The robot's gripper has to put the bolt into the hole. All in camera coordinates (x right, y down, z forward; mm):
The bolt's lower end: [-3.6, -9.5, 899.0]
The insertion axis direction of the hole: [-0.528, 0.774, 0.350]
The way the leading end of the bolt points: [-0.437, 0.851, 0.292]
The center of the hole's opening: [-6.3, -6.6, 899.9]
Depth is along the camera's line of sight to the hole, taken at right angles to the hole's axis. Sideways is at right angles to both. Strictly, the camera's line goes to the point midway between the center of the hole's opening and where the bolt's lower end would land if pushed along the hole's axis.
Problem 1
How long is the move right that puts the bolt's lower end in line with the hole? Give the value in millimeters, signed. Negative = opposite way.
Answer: -0.6
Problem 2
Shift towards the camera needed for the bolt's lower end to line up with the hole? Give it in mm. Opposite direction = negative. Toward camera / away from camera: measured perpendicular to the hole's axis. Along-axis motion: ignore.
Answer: 0.4
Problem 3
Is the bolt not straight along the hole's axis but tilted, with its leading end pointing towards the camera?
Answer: Yes
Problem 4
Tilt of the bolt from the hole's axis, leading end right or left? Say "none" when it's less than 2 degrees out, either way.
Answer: Right
